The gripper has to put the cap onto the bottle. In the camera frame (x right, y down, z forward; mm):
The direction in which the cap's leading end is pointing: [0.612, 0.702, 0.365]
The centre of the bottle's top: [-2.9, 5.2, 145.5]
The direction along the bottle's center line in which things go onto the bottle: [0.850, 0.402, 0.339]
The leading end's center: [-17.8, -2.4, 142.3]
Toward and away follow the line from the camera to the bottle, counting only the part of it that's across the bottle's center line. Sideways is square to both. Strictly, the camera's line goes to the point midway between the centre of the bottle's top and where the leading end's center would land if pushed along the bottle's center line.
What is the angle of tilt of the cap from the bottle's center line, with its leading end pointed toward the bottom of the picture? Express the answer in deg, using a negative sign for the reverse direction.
22
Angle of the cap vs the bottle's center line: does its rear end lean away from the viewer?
no
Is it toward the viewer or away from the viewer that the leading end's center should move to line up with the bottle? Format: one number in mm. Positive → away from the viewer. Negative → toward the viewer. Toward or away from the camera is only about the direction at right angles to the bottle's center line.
-3
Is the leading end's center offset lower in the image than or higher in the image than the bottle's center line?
higher
